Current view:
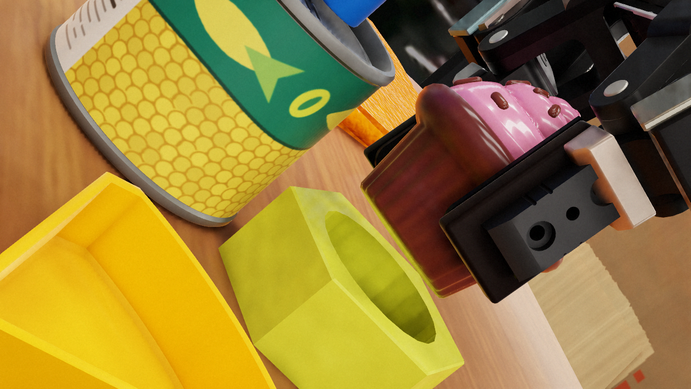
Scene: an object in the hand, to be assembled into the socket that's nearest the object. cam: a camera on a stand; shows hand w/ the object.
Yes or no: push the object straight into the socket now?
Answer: No. Tilt the object's rear end 4° up in the image and 17° toward the camera, pivoting on its leading end. Move the object 3.4 mm down in the image and 8.6 mm away from the camera. Then push it straight in.

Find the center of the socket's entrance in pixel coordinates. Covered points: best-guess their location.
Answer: (381, 275)

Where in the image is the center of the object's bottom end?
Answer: (399, 242)

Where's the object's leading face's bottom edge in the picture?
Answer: (441, 301)

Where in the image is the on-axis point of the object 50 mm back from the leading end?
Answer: (572, 118)

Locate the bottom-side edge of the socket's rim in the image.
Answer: (434, 341)

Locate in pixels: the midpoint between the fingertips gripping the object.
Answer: (413, 227)

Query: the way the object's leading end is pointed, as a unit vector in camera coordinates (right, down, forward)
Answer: [-0.82, 0.58, -0.03]

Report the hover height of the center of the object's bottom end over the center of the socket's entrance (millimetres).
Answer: 10.9 mm

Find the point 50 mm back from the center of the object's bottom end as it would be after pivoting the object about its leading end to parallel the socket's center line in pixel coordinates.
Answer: (567, 103)

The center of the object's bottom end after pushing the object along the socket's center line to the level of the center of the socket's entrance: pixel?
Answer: (364, 270)
